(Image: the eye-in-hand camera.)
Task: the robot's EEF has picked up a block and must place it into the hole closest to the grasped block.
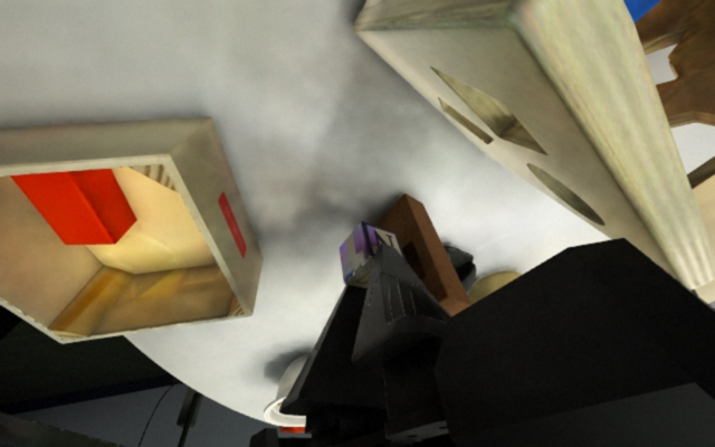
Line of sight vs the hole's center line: 49.0°
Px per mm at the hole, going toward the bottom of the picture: 1.4
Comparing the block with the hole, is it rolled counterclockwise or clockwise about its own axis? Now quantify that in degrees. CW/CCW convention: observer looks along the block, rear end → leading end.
0.5° clockwise
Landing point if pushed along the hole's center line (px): (406, 268)
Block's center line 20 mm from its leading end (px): (365, 255)
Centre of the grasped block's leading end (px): (389, 261)
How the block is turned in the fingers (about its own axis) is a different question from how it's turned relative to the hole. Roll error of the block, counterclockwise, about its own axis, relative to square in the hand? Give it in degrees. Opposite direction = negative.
+0.1
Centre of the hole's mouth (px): (402, 269)
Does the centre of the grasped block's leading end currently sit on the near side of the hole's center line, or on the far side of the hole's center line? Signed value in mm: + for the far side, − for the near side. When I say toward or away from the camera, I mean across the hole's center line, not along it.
-4
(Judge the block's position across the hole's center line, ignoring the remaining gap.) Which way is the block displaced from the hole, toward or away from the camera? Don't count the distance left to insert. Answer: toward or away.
toward
